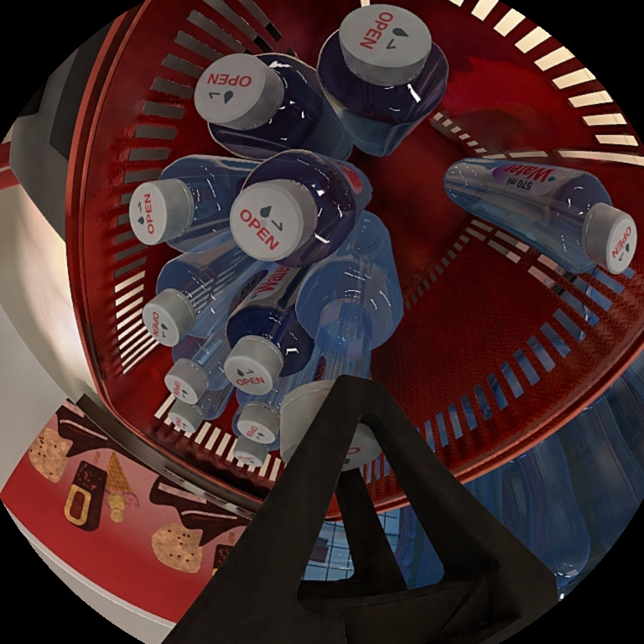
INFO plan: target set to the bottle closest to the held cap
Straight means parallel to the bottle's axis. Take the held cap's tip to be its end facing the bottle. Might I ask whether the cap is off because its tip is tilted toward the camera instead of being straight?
Yes
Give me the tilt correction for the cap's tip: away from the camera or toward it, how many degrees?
Away from the camera, 3°
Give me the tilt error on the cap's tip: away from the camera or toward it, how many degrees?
Toward the camera, 3°
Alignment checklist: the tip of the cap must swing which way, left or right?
right
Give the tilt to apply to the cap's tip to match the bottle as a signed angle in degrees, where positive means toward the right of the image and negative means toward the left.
+15°
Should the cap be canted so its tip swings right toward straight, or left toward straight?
Right
